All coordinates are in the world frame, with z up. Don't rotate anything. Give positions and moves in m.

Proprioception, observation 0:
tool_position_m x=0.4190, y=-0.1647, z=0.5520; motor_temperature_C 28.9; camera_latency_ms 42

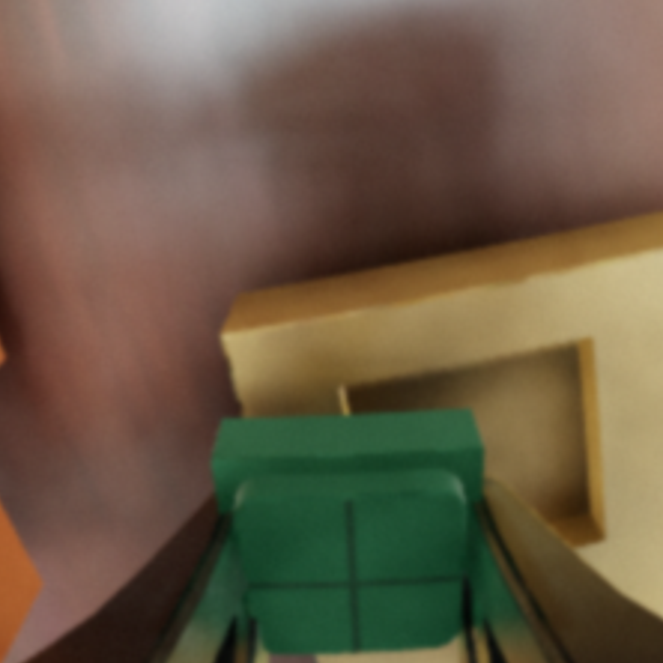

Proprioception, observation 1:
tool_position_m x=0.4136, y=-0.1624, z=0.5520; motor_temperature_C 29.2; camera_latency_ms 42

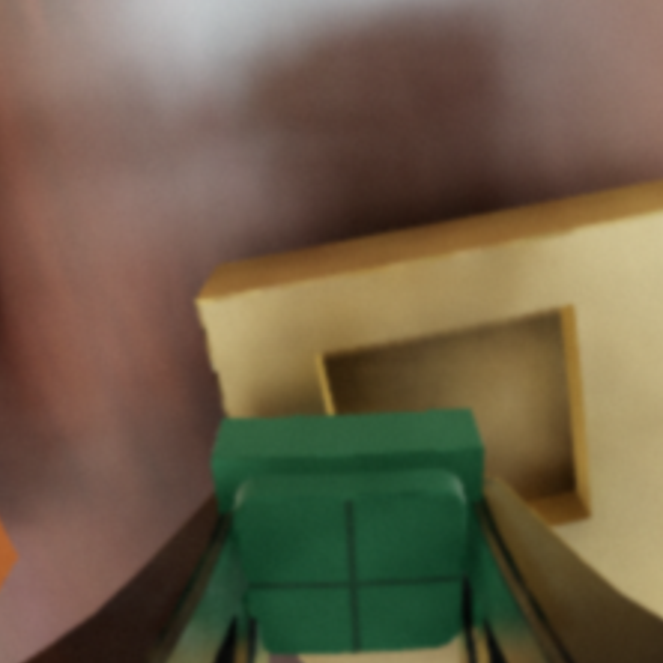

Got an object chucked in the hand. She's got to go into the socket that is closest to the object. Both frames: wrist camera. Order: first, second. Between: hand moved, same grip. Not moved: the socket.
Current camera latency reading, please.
42 ms
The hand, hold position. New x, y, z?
x=0.4136, y=-0.1624, z=0.5520
